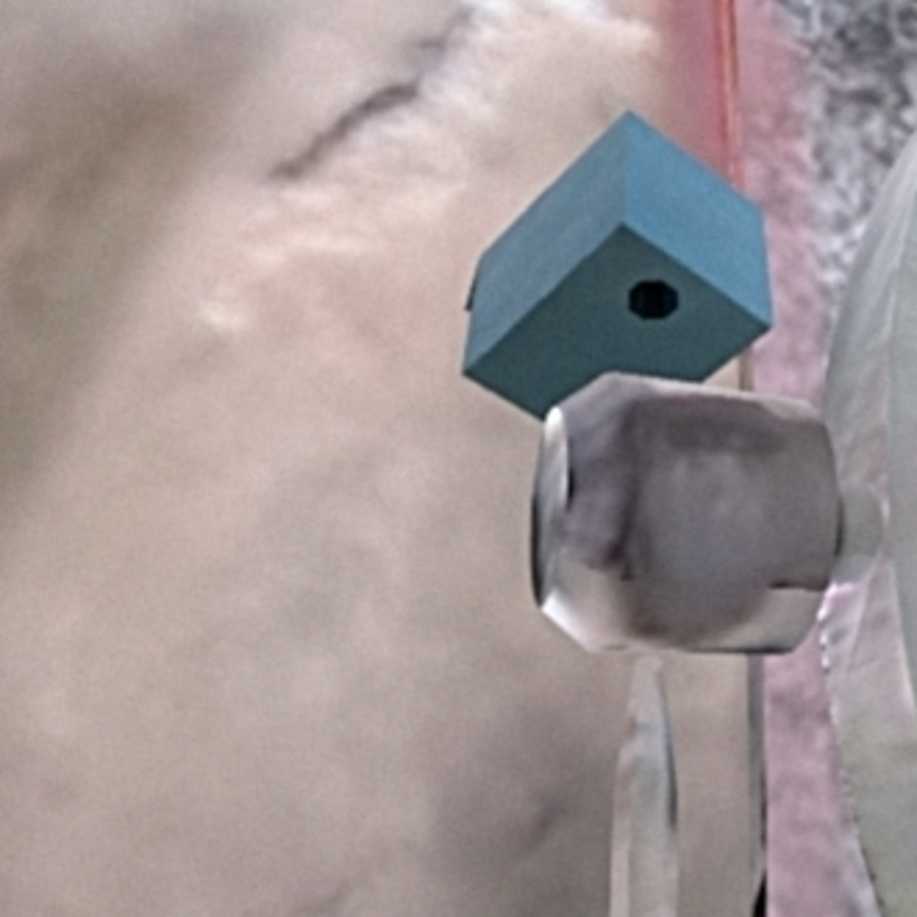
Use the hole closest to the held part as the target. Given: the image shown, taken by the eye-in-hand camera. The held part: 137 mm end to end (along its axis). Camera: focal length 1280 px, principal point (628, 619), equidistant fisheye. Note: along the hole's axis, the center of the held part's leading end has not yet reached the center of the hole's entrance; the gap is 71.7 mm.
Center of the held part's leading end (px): (649, 661)
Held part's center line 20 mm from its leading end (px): (646, 789)
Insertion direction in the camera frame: [0.02, -0.81, 0.59]
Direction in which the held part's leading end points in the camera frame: [0.02, -0.84, 0.54]
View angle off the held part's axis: 59°
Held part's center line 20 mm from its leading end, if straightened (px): (648, 785)
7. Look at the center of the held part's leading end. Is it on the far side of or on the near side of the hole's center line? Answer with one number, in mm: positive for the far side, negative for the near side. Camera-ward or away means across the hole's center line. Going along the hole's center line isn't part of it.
6.5
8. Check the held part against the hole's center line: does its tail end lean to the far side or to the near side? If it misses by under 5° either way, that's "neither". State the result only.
neither
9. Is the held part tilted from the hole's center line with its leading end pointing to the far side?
No
